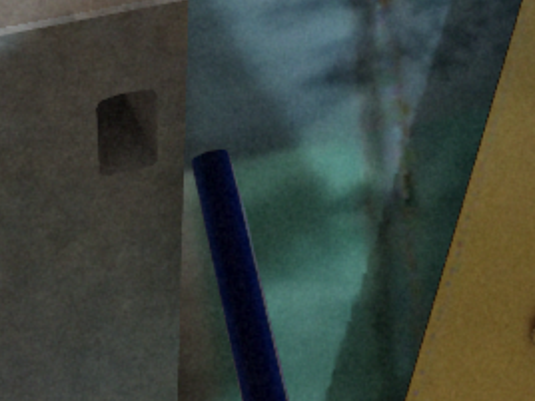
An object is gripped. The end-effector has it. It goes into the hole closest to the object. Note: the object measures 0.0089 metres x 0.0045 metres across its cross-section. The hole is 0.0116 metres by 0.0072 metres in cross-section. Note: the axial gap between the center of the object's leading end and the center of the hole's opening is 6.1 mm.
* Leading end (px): (217, 181)
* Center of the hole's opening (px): (127, 133)
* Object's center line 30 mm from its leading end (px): (259, 368)
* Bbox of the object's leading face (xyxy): [188, 144, 244, 216]
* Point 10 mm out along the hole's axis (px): (157, 198)
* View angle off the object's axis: 39°
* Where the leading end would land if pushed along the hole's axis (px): (198, 143)
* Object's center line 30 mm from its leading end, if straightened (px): (314, 382)

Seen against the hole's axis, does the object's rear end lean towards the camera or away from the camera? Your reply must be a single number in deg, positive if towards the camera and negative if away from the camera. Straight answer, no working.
11

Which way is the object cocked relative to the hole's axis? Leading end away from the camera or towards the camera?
Away

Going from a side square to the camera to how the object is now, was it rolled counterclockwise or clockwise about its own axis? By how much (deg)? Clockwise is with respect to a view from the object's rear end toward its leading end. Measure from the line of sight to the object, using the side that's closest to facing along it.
Counterclockwise, 4°

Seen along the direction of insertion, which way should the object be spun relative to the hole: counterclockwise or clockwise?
It should be spun clockwise.

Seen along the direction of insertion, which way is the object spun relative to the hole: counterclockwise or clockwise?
It's spun counterclockwise.

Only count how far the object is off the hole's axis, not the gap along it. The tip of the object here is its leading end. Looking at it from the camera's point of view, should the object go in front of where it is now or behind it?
front

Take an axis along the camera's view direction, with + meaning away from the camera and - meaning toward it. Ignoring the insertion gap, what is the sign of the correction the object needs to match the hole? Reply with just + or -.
-
